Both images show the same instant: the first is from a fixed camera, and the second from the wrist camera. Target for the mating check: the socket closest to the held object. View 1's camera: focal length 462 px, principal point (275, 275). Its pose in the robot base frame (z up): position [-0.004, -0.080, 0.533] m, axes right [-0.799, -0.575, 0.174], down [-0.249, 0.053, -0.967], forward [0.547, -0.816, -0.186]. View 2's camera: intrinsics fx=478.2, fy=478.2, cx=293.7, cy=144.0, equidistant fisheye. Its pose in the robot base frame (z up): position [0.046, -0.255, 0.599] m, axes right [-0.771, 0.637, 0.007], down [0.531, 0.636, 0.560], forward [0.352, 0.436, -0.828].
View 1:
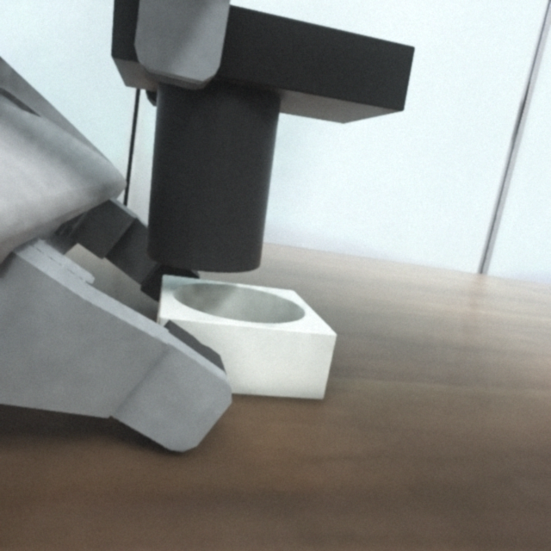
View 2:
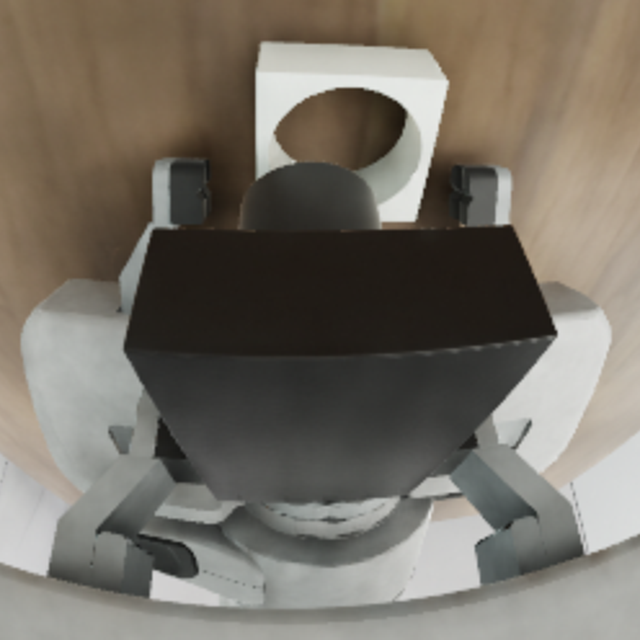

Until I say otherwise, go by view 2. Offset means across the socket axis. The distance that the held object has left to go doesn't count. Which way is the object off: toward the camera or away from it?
Away from the camera, 10 mm.

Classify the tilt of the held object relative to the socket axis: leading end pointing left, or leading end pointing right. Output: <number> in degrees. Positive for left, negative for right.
0

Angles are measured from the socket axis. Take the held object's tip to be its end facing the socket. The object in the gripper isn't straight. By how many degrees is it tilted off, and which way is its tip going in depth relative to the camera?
3°, tip toward the camera

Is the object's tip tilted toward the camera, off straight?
Yes.

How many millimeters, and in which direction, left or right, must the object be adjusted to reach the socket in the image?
11 mm, right

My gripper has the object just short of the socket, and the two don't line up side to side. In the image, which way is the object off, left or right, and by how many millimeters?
Left, 11 mm
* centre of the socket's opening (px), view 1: (240, 301)
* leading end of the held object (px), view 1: (204, 259)
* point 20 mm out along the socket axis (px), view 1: (250, 237)
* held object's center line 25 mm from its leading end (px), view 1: (212, 180)
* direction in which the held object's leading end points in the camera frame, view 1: [-0.13, 0.97, 0.20]
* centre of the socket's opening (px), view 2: (346, 156)
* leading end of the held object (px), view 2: (309, 213)
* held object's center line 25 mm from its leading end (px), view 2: (313, 291)
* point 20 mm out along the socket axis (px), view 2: (354, 206)
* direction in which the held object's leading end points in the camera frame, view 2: [-0.01, -0.60, 0.80]
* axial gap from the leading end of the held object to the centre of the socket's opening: 10 mm
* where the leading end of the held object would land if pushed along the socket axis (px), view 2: (308, 190)
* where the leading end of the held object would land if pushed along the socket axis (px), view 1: (199, 288)
